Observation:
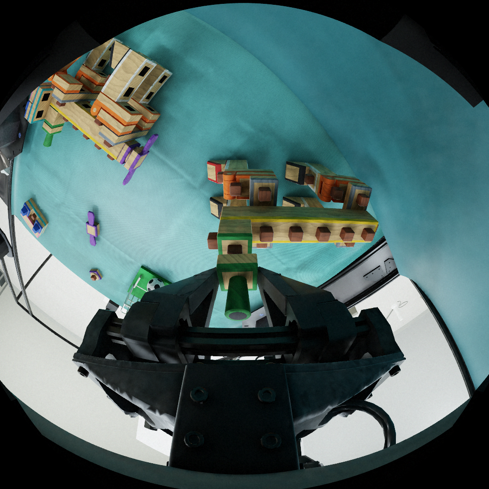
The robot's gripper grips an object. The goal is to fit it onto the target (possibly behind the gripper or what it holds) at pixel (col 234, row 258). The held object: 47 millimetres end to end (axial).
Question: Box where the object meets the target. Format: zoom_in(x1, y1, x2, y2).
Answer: zoom_in(170, 230, 270, 330)
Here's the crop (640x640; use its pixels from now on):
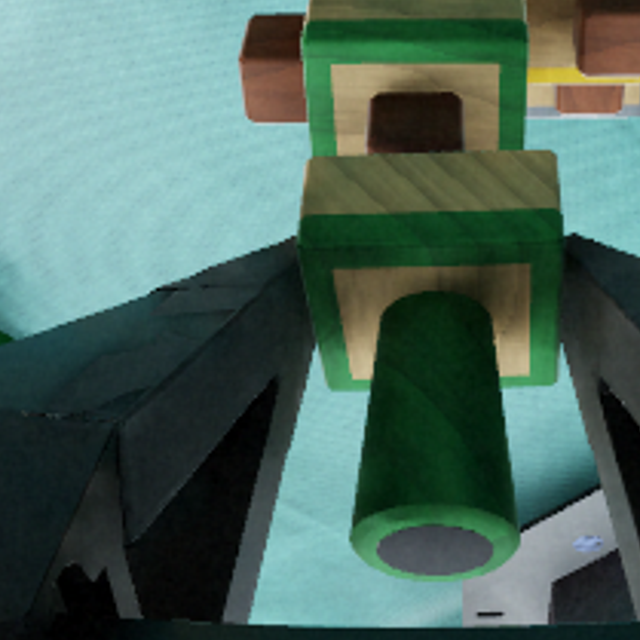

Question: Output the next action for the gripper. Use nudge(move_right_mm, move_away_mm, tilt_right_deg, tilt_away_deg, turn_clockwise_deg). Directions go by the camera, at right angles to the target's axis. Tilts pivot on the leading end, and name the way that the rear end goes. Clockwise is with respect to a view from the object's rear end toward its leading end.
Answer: nudge(-3.0, -2.0, 0, -7, 2)

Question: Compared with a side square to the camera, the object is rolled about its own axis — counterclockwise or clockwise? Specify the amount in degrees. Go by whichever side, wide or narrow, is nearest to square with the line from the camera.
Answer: Counterclockwise, 3°

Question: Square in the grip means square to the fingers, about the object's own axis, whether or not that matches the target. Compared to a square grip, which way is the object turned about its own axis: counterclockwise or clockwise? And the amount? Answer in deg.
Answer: Counterclockwise, 2°
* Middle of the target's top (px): (415, 180)
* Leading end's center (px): (436, 229)
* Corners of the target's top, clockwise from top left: (366, 144), (461, 144), (461, 215), (371, 215)
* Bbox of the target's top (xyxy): [366, 144, 461, 215]
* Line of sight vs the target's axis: 40°
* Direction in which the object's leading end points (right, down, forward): [-0.02, -0.68, 0.73]
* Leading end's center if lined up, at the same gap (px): (414, 218)
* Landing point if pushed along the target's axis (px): (436, 192)
